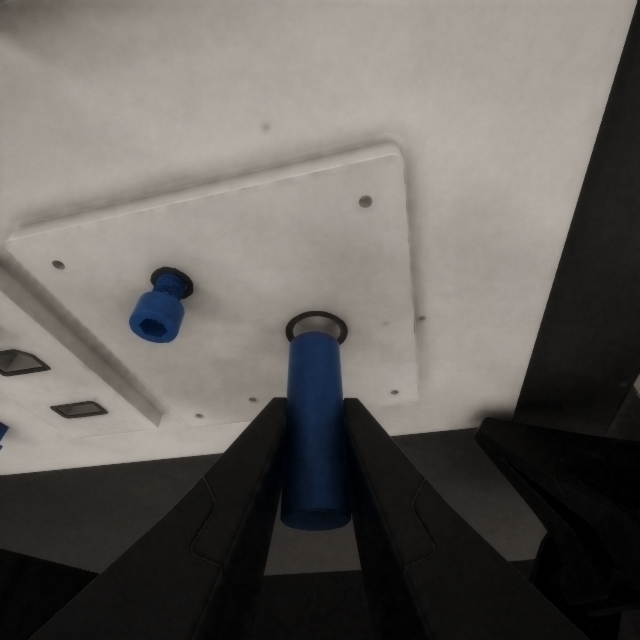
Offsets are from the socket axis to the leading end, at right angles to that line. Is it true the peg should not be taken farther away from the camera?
No

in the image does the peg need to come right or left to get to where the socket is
right

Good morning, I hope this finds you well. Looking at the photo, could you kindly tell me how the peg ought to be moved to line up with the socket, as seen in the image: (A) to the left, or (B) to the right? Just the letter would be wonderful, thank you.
B

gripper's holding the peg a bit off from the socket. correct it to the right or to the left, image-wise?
to the right
